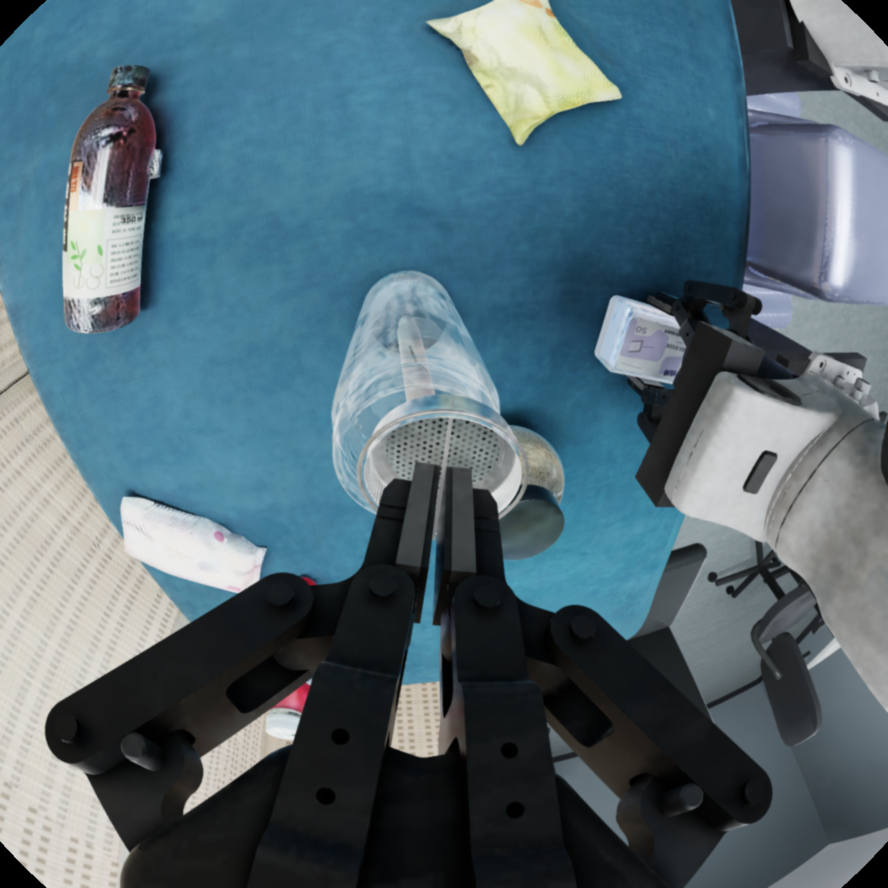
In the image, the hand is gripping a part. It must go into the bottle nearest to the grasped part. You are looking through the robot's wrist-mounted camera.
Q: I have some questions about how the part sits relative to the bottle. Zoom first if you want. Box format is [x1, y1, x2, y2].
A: [200, 280, 600, 680]
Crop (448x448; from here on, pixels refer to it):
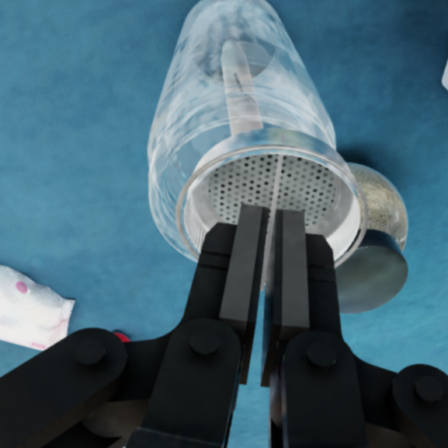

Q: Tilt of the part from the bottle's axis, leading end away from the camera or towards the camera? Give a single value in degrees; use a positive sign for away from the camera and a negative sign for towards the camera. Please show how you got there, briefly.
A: Leading end at [272, 192]
10 mm back along its center line: [272, 216]
If it were straight, that would be at [275, 213]
The difference has a component of 2.8 px away from the camera
At about 2.97 px/mm, that's 2.8 / 2.97 = 0.9 mm
Its tail end leans asin(0.9 / 10) = 5° that way, so its leading end points towards the camera
Final answer: -5

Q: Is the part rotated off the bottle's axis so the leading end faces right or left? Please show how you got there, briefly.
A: Leading end at [272, 192]
10 mm back along its center line: [272, 216]
If it were straight, that would be at [275, 213]
The difference has a component of 3.9 px left
At about 3.74 px/mm, that's 3.9 / 3.74 = 1.0 mm
Its tail end leans asin(1.0 / 10) = 6° that way, so its leading end points right
Final answer: right

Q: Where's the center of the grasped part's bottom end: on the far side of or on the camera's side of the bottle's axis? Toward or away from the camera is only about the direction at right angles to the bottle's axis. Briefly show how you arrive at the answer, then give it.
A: Leading end at [272, 192], bottle at [246, 202]
Gap along the axis ≈ 5.1 mm
Pushed straight in, it lands at [270, 182]
Its miss has a component of 17.0 px towards the camera
Scale that way ≈ 2.77 px/mm
Offset = 17.0 / 2.77 = 6.1 mm
Final answer: camera's side

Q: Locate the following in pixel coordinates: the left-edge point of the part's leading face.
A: [196, 197]

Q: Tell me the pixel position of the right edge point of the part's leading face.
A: [349, 187]

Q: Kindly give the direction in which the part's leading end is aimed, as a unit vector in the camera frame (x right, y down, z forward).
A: [-0.01, -0.63, 0.77]
